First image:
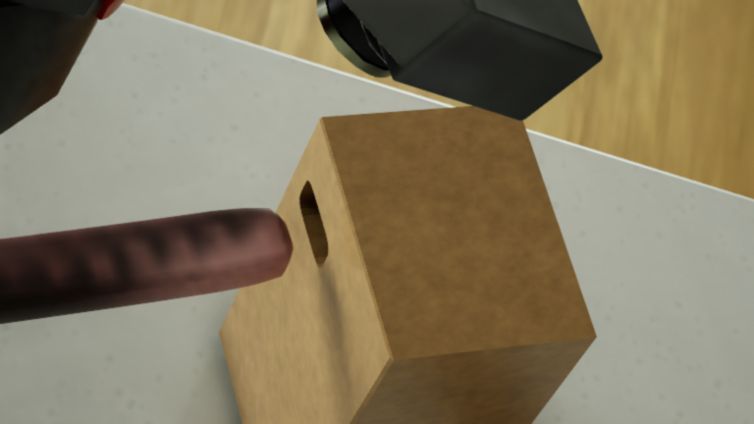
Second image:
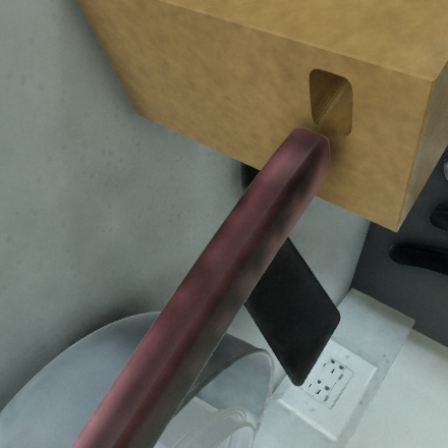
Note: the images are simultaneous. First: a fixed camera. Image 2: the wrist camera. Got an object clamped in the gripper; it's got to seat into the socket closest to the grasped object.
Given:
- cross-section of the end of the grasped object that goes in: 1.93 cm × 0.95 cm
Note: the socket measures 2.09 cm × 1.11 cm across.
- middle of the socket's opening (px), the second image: (330,104)

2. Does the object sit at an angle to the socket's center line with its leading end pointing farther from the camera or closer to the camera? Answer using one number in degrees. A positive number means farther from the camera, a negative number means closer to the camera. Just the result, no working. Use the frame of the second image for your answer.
-4

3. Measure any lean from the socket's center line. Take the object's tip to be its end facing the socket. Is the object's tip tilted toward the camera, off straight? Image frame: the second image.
Yes.
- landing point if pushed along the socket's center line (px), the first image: (319,236)
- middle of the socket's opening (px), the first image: (313,224)
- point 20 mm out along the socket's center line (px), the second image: (286,167)
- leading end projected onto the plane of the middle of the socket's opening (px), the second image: (335,117)
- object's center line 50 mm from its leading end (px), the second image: (195,319)
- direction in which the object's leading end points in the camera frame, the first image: [0.91, -0.16, 0.38]
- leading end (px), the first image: (286,239)
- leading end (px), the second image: (318,141)

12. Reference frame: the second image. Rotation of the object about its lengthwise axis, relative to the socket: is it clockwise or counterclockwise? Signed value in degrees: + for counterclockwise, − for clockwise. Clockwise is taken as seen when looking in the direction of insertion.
0

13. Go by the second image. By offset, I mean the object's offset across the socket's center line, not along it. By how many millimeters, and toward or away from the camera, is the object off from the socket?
3.2 mm away from the camera.

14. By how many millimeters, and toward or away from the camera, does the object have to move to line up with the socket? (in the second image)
3.2 mm toward the camera.
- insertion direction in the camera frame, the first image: [0.93, -0.08, 0.37]
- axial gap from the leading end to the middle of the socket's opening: 8.2 mm
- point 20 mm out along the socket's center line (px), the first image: (234,231)

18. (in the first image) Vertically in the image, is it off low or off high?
Low

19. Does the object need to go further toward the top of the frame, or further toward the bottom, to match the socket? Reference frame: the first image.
Further toward the top
